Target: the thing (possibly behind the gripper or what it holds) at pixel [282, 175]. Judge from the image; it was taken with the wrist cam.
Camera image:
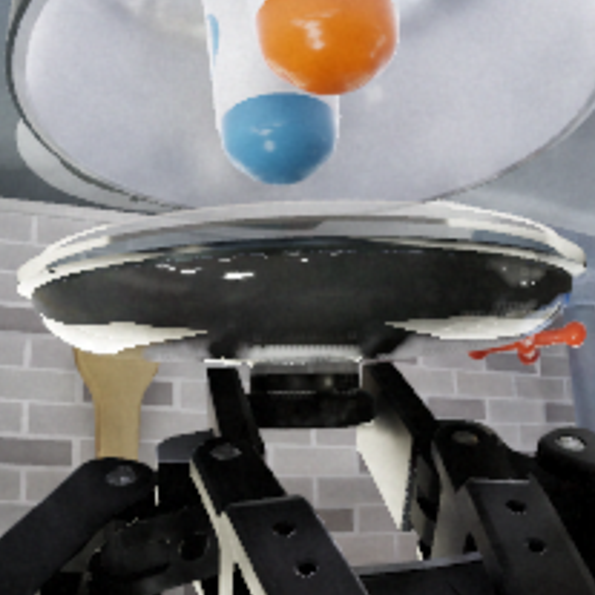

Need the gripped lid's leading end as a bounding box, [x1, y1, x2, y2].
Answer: [38, 200, 561, 298]
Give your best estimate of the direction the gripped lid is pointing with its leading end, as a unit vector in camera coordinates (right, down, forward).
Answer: [-0.01, -1.00, 0.08]
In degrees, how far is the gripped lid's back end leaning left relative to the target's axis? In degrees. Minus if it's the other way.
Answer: 1
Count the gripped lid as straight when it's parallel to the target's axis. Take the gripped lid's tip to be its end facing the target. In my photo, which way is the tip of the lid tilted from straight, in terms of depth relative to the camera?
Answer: Toward the camera
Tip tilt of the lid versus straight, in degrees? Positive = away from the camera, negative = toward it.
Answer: -11°
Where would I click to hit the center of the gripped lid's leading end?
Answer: (301, 265)
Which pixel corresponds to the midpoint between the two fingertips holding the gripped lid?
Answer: (297, 404)
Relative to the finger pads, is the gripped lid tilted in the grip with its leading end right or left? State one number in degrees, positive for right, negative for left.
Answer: 1
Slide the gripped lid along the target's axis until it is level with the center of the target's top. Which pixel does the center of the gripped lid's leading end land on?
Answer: (294, 170)
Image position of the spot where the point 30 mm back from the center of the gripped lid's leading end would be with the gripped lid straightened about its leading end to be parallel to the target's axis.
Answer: (308, 400)
